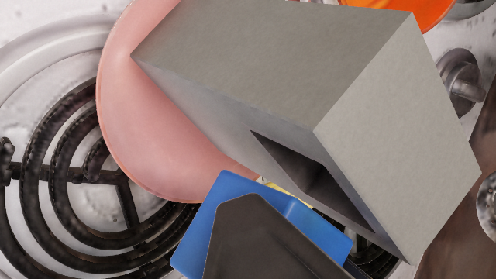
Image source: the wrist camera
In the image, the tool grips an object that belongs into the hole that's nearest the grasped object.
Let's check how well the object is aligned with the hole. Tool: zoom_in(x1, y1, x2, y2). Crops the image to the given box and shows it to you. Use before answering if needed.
zoom_in(170, 39, 410, 279)
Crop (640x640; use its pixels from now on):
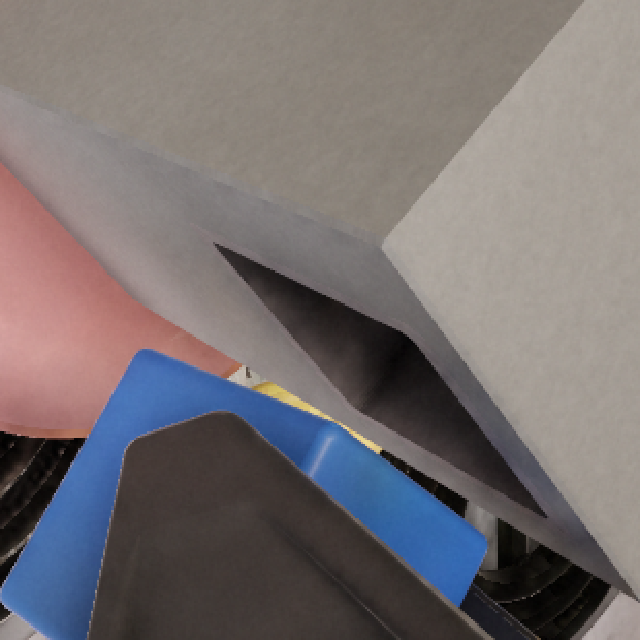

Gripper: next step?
Tilt the object's rear end 11° left, pivoting on its leading end. Shift the object 0.0023 m to the far side. Then slide it straight in.
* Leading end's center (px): x=315, y=439
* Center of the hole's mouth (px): x=377, y=378
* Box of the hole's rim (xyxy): [208, 239, 552, 522]
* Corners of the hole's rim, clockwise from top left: x=208, y=239, x=410, y=336, x=552, y=522, x=353, y=408
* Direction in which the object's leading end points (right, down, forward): [0.48, -0.85, 0.19]
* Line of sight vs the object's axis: 83°
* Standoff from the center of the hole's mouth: 0.0095 m
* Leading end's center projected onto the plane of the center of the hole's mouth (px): x=373, y=369
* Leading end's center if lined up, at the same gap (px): x=320, y=447
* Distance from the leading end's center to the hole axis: 0.0025 m
